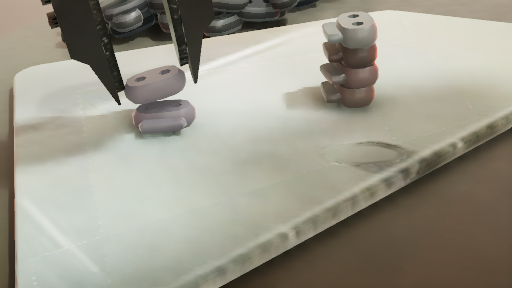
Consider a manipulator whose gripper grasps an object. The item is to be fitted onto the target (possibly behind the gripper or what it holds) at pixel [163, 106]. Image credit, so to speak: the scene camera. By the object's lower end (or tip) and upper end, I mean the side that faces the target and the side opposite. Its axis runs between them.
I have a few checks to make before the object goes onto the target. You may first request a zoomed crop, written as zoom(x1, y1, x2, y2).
zoom(80, 30, 200, 150)
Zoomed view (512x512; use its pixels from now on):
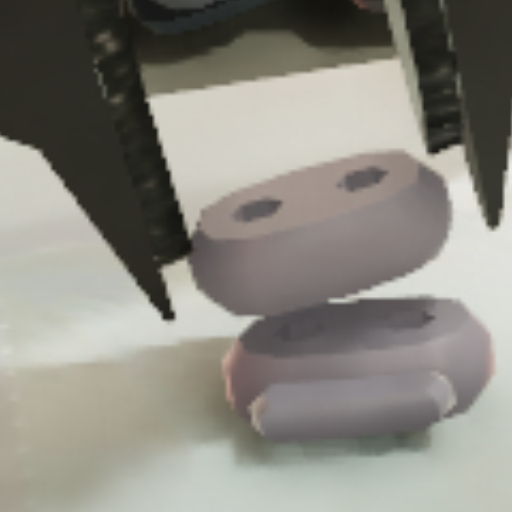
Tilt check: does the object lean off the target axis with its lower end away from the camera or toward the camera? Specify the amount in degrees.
Away, 3°
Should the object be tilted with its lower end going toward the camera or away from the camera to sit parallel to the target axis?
Toward
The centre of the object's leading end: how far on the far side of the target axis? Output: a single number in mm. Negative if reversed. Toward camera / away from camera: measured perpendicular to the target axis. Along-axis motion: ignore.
6
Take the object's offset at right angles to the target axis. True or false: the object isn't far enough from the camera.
False
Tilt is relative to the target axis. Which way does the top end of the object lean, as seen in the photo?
Left
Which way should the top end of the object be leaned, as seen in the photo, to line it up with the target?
Right
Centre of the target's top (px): (354, 326)
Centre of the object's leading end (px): (331, 271)
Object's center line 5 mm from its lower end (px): (316, 218)
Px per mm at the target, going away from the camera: 4.4
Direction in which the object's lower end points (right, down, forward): [0.21, 0.86, 0.46]
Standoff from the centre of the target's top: 3 mm
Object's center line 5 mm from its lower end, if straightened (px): (323, 215)
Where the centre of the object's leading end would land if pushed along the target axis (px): (335, 300)
